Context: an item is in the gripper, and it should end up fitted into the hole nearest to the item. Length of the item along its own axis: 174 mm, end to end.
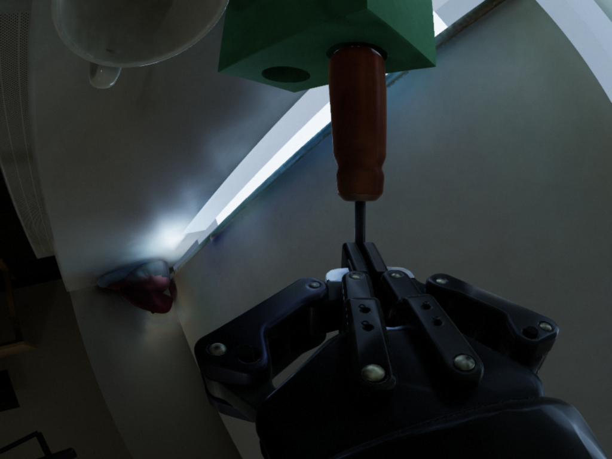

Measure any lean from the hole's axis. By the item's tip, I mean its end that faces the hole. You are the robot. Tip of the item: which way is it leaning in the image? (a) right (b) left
b
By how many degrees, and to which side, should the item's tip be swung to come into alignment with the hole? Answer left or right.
4 degrees, right
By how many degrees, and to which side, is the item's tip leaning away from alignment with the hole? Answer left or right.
4 degrees, left
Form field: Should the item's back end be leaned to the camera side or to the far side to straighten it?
The back end should be leaned 5° to the far side.
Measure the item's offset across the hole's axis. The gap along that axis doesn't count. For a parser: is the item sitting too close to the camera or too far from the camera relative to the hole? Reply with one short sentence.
It is too close to the camera.
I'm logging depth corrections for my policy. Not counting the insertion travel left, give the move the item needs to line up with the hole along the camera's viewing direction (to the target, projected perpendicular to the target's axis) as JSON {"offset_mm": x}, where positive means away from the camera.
{"offset_mm": 5.4}
